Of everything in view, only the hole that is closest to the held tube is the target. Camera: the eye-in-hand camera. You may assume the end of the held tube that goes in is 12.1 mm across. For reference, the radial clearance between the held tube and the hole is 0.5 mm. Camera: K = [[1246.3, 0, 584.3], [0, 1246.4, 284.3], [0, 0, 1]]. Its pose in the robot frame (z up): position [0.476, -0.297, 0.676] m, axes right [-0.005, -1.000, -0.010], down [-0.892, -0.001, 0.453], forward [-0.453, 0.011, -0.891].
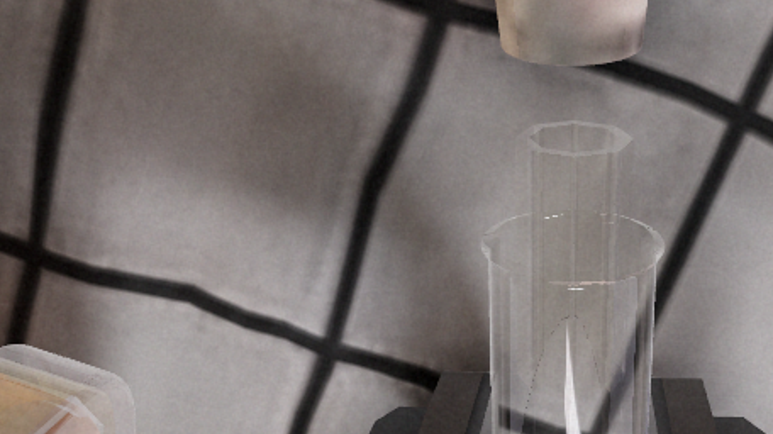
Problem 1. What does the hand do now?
Move the held tube 2 mm to the near side. Then push it straight in.

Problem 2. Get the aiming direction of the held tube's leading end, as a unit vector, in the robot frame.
[1.00, -0.02, -0.04]

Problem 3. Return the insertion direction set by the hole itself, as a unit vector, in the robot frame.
[1.00, 0.00, -0.02]

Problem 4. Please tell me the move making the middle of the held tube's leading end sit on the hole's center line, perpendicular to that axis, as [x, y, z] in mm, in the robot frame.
[0.0, 0.2, 1.6]

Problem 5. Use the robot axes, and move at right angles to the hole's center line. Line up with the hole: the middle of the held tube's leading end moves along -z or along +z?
+z

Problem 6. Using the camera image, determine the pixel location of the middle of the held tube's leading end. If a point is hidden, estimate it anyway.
(574, 137)

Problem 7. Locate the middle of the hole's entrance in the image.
(571, 47)

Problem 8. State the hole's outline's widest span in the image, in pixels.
126

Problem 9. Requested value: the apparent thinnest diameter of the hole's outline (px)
33

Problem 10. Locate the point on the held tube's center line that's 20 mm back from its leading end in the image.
(572, 302)

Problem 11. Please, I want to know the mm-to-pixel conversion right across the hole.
9.5

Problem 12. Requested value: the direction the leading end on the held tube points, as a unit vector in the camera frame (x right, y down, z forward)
[0.02, -0.91, -0.42]

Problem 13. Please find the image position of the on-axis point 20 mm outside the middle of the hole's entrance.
(573, 222)

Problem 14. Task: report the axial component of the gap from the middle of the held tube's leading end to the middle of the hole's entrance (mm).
11

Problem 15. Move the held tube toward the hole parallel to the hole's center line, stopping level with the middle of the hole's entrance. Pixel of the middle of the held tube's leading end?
(573, 43)

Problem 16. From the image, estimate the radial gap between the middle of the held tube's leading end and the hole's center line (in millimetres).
2
